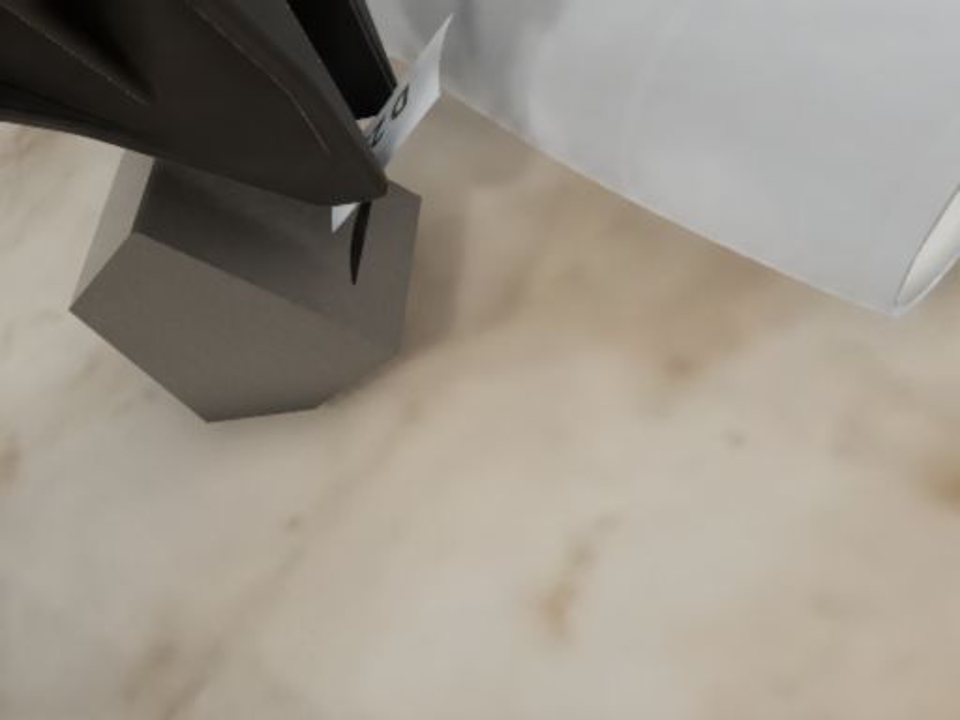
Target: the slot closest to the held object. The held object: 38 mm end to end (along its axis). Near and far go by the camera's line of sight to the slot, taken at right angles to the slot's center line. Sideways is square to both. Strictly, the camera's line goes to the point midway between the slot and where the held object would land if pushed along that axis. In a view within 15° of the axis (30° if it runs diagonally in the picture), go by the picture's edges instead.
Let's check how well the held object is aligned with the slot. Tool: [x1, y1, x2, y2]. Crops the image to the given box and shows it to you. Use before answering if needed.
[170, 20, 520, 370]
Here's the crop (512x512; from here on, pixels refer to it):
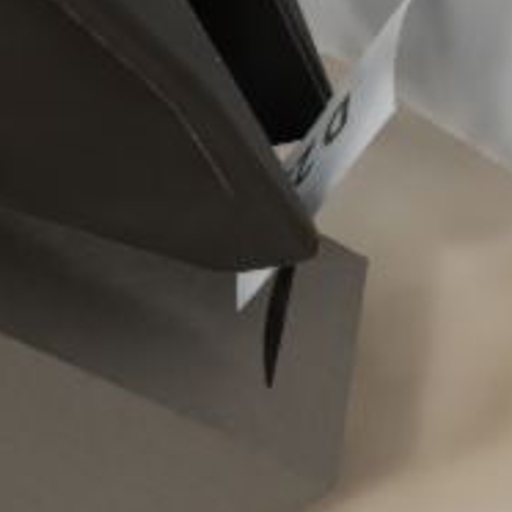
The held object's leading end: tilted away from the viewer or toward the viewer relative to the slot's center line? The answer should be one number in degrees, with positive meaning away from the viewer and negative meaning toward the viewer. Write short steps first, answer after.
Leading end at [241, 251]
30 mm back along its center line: [362, 91]
If it were straight, that would be at [391, 111]
The difference has a component of 7.2 px toward the viewer
At about 6.15 px/mm, that's 7.2 / 6.15 = 1.2 mm
Its back end leans asin(1.2 / 30) = 2° that way, so its leading end points away from the viewer
Answer: 2
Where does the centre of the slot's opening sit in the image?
[275, 318]
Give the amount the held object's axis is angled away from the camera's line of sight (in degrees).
43°
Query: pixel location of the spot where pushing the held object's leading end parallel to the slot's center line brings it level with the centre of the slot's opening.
[230, 261]
